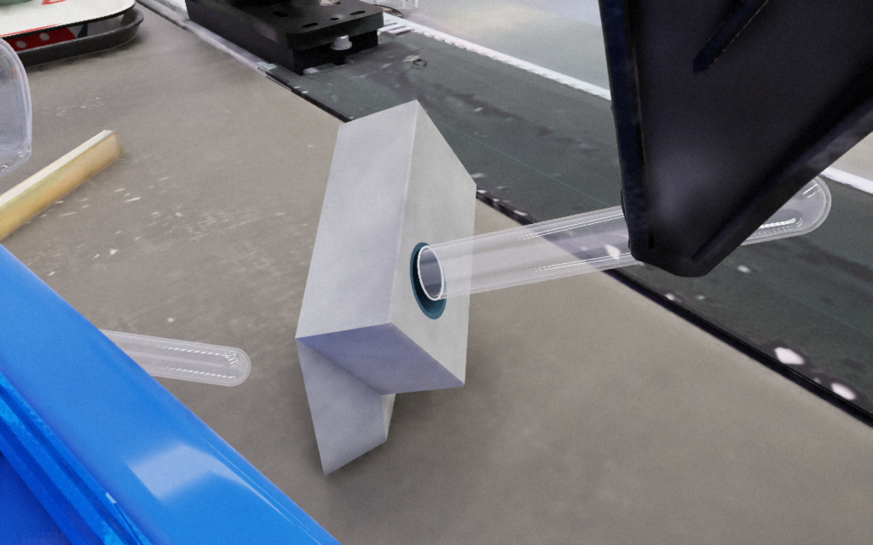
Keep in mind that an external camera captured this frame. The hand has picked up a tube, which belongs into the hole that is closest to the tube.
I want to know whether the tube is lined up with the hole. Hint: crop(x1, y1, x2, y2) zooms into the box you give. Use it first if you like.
crop(290, 110, 640, 460)
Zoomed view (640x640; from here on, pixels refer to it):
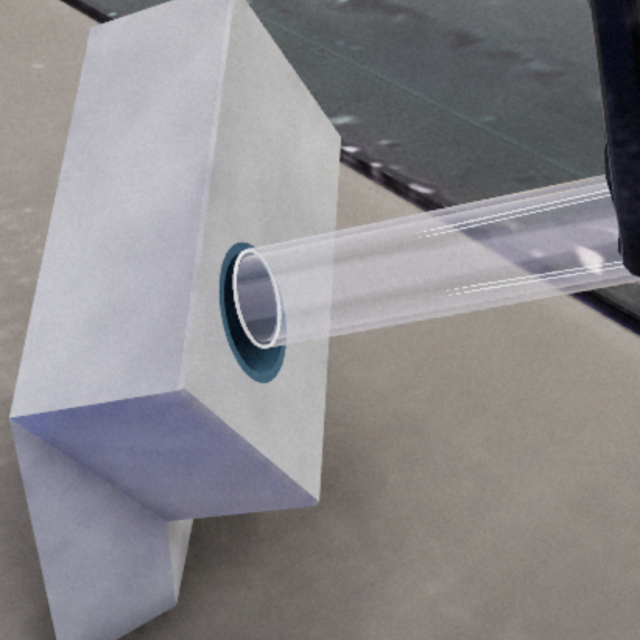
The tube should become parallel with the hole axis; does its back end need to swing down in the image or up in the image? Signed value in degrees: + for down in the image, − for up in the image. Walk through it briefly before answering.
Leading end at (256, 298)
30 mm back along its center line: (501, 251)
If it were straight, that would be at (500, 251)
The difference has a component of 0.0 px down in the image
At about 9.19 px/mm, that's 0.0 / 9.19 = 0.0 mm
Its back end leans asin(0.0 / 30) = 0° that way
Answer: 0
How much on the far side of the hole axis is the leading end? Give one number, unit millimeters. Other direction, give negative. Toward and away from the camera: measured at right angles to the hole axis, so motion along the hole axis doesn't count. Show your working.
Leading end at (256, 298), hole at (254, 312)
Gap along the axis ≈ 2.8 mm
Pushed straight in, it lands at (236, 302)
Its miss has a component of 16.2 px toward the camera
Scale that way ≈ 3.65 px/mm
Offset = 16.2 / 3.65 = 4.4 mm
Answer: -4.4
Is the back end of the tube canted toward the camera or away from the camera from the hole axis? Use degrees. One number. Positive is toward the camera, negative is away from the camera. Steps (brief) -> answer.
Leading end at (256, 298)
30 mm back along its center line: (501, 251)
If it were straight, that would be at (500, 251)
The difference has a component of 1.2 px away from the camera
At about 2.26 px/mm, that's 1.2 / 2.26 = 0.5 mm
Its back end leans asin(0.5 / 30) = 1° that way, so its leading end points toward the camera
Answer: -1
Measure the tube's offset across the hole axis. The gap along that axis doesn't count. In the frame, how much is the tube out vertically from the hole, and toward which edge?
1.6 mm, toward the top edge
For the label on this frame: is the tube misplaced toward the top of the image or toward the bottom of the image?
Top
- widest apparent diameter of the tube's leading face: 102 px
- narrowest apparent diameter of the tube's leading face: 43 px
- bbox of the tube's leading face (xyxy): [232, 249, 278, 348]
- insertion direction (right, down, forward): [-0.89, 0.17, 0.43]
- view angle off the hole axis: 64 degrees
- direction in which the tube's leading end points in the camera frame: [-0.89, 0.17, 0.41]
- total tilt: 1 degree
